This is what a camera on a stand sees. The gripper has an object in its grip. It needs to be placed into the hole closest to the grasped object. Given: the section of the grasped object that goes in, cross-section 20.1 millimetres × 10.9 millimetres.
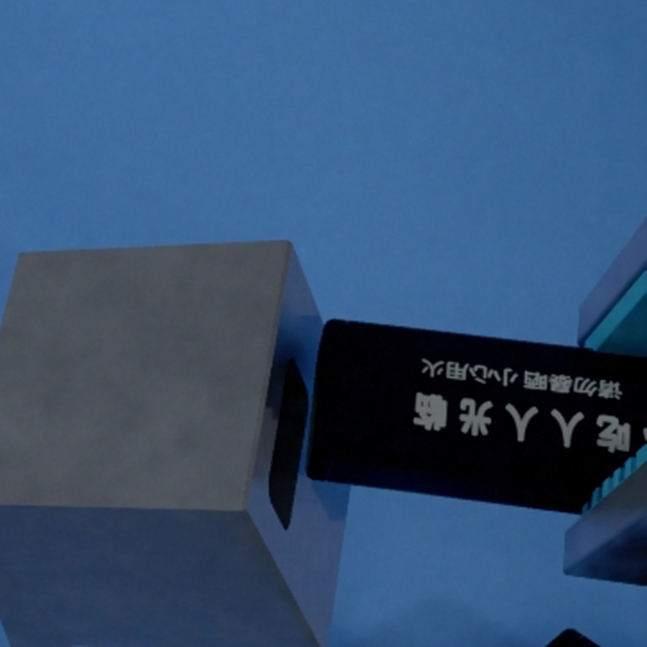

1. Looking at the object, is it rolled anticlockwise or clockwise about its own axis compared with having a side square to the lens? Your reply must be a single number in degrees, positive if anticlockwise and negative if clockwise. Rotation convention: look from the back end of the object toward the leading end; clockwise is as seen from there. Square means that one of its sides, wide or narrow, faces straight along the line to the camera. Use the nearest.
-30
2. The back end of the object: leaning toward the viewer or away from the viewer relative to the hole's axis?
away
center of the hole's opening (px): (289, 443)
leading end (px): (314, 397)
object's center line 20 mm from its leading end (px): (473, 417)
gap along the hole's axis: 3 mm
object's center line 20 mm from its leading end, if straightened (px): (474, 396)
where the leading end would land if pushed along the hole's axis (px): (293, 398)
